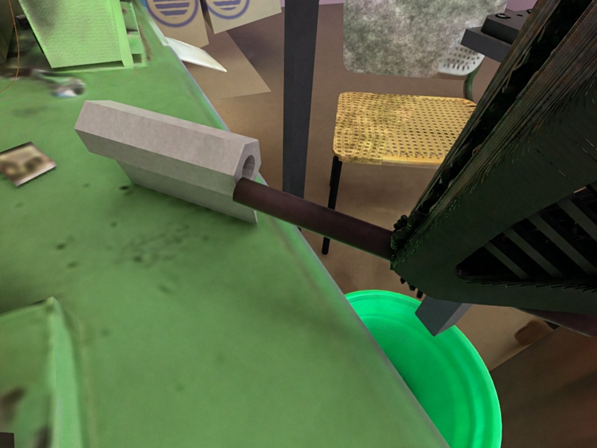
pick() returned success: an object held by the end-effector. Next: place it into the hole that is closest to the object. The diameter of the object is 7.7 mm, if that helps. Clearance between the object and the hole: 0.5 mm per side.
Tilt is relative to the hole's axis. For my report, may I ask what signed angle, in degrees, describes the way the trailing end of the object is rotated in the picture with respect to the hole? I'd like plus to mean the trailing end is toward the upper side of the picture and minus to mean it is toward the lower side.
-3°
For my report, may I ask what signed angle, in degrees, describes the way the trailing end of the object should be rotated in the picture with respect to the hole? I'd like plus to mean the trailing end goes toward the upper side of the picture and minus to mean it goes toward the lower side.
+3°
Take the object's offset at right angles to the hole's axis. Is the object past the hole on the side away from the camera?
No
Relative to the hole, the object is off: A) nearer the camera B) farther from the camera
A
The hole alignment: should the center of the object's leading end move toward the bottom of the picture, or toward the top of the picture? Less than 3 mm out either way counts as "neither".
Up
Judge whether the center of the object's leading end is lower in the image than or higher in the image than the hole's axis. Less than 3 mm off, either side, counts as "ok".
Lower
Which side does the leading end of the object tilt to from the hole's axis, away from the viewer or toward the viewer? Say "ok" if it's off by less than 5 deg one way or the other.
ok
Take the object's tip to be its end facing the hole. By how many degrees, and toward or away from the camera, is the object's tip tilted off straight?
3 degrees, toward the camera.
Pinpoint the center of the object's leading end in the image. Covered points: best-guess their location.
x=239, y=189
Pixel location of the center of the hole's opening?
x=248, y=168
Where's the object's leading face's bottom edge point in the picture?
x=234, y=203
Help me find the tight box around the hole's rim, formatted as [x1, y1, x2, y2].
[241, 154, 254, 182]
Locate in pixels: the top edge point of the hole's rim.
x=252, y=154
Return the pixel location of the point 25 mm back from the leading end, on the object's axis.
x=323, y=221
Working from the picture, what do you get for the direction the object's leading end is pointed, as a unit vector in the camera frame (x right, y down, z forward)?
[-0.93, -0.35, 0.15]
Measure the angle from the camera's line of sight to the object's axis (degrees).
70 deg
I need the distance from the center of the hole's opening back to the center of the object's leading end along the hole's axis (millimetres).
1.9 mm
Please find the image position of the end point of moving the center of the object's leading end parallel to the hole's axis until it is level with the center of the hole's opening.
x=233, y=188
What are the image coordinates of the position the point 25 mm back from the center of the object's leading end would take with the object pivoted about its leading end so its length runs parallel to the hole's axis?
x=324, y=215
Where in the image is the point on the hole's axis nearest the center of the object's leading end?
x=254, y=170
